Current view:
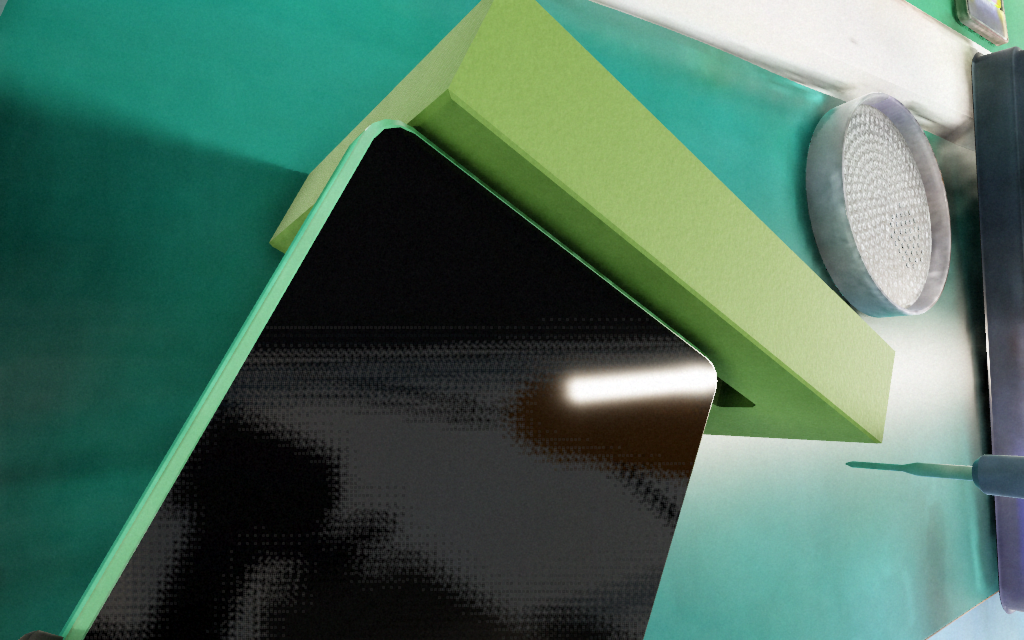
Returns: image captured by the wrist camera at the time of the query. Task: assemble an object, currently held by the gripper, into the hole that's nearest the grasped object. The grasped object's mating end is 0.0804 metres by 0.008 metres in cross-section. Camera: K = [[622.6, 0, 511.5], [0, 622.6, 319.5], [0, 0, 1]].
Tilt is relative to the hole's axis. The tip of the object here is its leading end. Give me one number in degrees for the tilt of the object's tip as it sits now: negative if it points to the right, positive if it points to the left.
-2°
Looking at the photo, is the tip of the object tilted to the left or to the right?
To the right.
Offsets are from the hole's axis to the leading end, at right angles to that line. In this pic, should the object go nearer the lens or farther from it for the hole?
Farther
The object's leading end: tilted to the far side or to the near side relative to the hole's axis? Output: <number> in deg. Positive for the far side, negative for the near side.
-1
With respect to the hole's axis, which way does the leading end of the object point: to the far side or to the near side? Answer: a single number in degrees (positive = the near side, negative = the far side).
1
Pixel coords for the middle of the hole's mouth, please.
(617, 321)
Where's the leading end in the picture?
(570, 259)
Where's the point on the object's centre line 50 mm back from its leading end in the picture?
(453, 546)
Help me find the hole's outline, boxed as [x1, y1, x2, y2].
[438, 195, 759, 407]
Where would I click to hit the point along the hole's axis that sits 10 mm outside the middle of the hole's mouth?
(602, 364)
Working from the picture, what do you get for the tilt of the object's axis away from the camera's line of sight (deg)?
64 degrees
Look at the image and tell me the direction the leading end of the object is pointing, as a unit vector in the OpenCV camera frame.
[0.37, -0.87, 0.33]
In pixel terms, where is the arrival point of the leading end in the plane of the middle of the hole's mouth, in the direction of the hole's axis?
(573, 250)
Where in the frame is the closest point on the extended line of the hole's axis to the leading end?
(614, 328)
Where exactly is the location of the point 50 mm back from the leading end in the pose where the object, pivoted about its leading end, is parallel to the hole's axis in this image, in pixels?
(461, 549)
